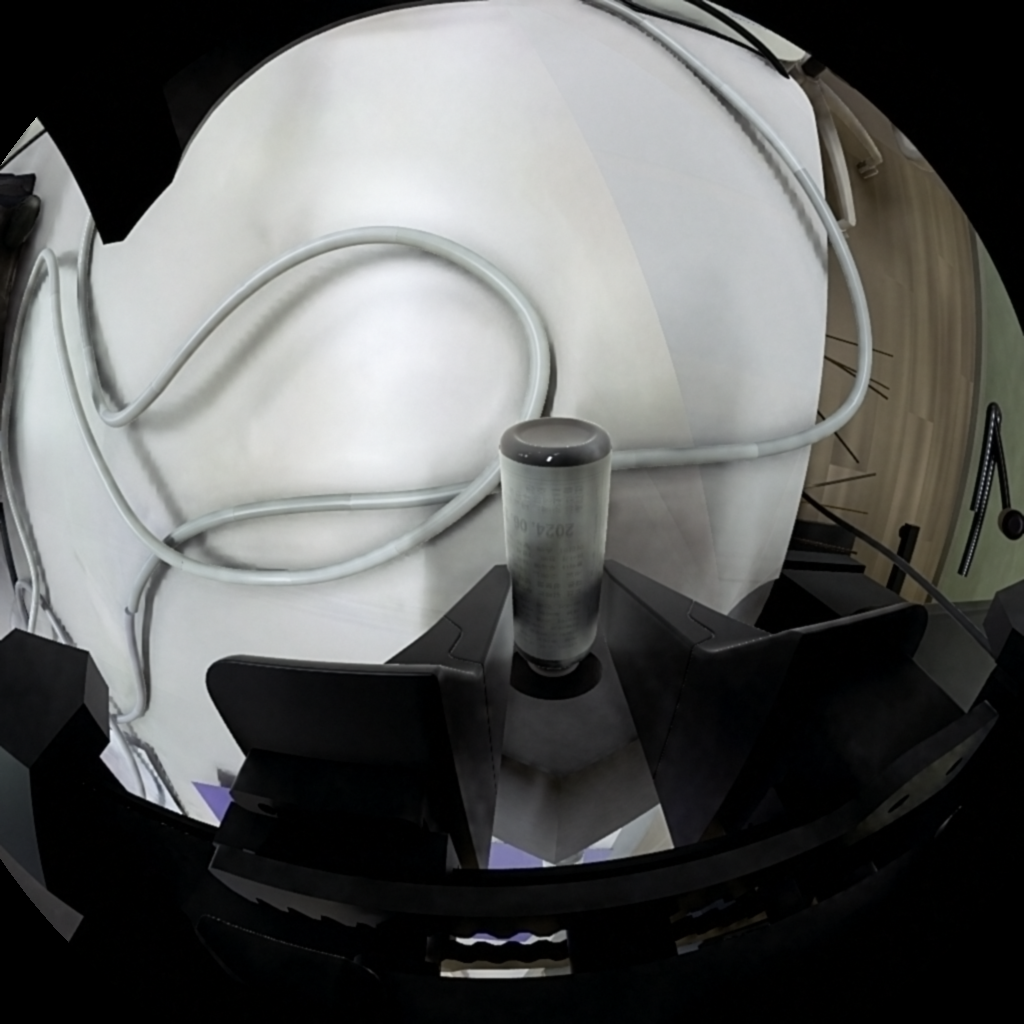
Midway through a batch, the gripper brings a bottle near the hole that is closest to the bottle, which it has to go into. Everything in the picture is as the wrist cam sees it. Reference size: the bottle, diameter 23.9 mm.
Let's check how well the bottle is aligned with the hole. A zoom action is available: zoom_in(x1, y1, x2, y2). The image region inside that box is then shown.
zoom_in(380, 310, 780, 710)
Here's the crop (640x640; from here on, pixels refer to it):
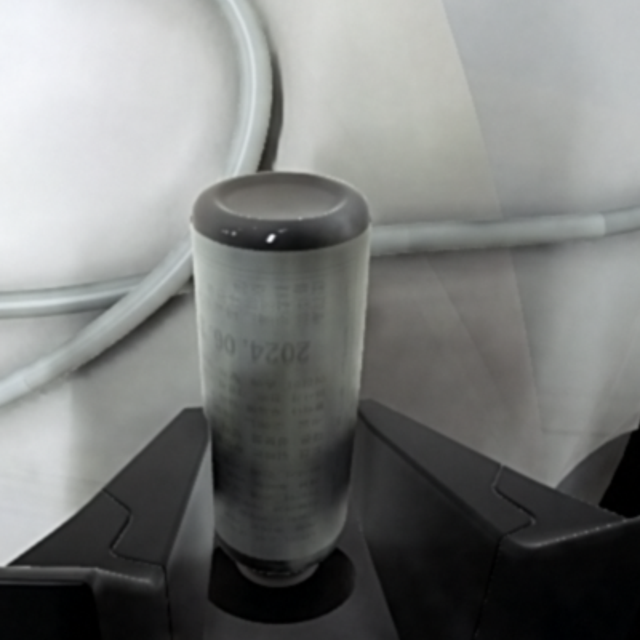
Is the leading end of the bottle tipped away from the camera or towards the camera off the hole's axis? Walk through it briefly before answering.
If it were straight, the bottle would be seen about 55° from end-on
It's seen about 40° from end-on
Its tail end leans 55 - 40 = 15° towards the camera, so its leading end points away from the camera
Answer: away
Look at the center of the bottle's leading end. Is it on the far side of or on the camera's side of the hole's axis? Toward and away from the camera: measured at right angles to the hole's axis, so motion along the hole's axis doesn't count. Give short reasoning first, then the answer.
Leading end at (277,554), hole at (277,573)
Gap along the axis ≈ 2.2 mm
Pushed straight in, it lands at (277,563)
Its miss has a component of 10.2 px away from the camera
Scale that way ≈ 3.05 px/mm
Offset = 10.2 / 3.05 = 3.3 mm
Answer: far side
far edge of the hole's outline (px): (278,531)
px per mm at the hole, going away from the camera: 3.1
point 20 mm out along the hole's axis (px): (279,480)
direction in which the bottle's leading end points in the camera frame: [0.05, 0.86, 0.51]
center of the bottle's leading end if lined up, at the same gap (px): (277,564)
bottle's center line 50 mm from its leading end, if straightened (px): (280,294)
